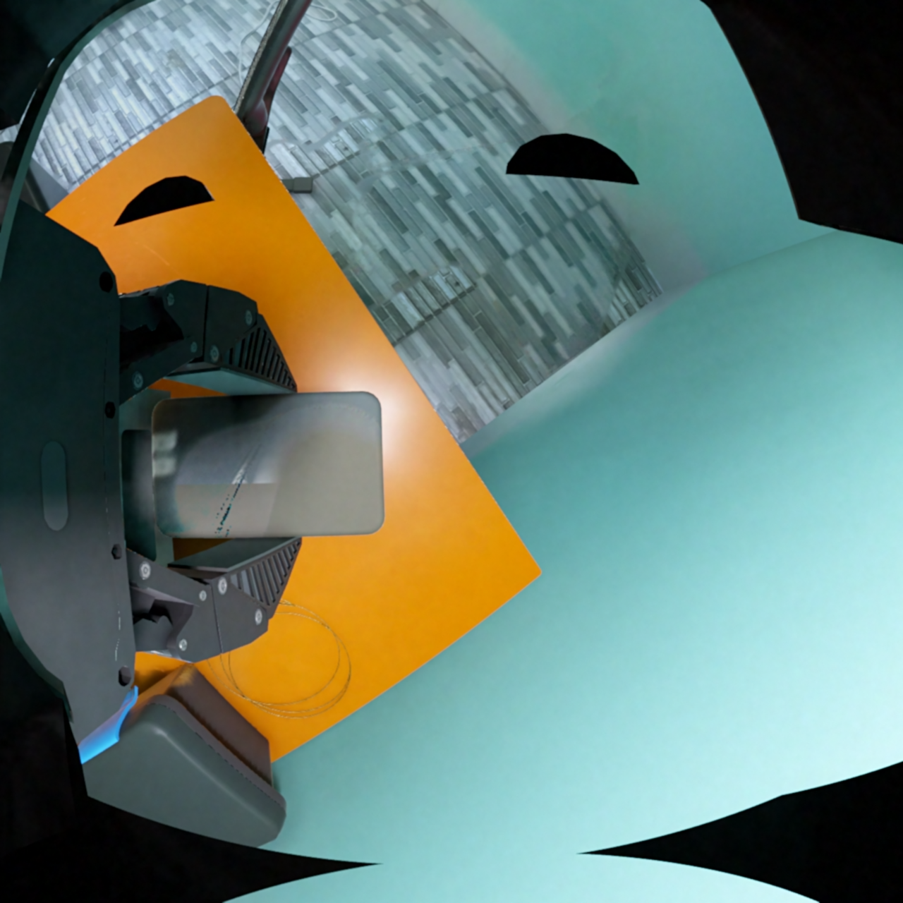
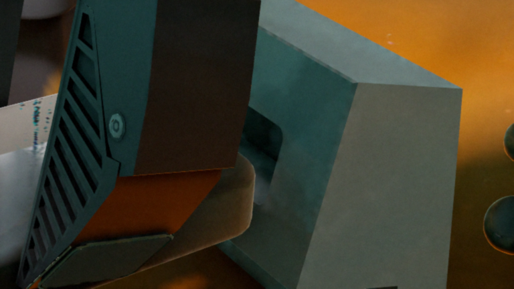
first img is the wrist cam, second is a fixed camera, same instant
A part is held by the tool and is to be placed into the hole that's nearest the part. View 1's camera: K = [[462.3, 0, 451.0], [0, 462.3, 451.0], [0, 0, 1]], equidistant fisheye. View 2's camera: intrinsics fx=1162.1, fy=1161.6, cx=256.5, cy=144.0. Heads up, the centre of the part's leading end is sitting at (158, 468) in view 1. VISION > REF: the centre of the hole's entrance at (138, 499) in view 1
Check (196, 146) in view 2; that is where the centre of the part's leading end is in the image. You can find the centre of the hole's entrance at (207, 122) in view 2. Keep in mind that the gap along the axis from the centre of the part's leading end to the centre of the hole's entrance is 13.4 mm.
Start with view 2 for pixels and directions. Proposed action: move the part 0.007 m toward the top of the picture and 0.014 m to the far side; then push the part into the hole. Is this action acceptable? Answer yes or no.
No. Swing the part's rear end 15.2 deg toward the top of the picture and 3.2 deg to the near side, pivoting on its leading end. Turn it 3.0 deg counterclockwise, as seen from its rear end. Then make that move, and guide it straight in.
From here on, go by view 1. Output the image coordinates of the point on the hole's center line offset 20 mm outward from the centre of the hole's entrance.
(168, 502)
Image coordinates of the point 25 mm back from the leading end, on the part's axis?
(207, 467)
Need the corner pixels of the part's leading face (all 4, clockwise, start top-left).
(150, 406), (165, 410), (169, 525), (154, 530)
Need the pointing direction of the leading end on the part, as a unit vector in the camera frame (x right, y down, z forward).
[-0.98, 0.03, -0.19]
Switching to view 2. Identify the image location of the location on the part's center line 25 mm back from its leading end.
(114, 171)
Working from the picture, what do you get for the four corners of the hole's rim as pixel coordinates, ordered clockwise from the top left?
(158, 45), (285, 130), (263, 209), (141, 114)
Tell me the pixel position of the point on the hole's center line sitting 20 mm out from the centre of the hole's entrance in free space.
(147, 120)
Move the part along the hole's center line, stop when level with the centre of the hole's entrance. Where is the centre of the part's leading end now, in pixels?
(236, 146)
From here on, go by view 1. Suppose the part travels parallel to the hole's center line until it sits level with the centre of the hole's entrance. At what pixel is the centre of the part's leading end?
(138, 466)
